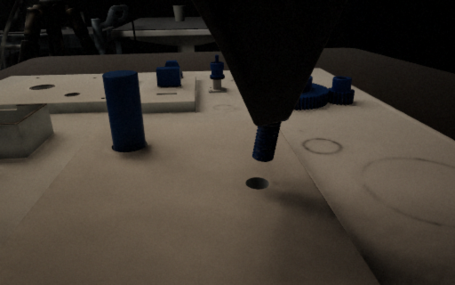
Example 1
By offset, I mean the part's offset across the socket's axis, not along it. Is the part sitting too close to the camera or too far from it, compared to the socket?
Too close
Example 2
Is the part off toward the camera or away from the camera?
toward the camera
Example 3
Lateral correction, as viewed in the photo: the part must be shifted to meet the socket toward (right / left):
Left
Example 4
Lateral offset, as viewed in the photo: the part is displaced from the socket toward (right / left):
Right
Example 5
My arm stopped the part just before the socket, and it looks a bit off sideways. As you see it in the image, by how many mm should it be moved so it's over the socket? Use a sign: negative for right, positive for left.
+2 mm
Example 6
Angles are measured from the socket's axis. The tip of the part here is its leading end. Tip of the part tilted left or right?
Left
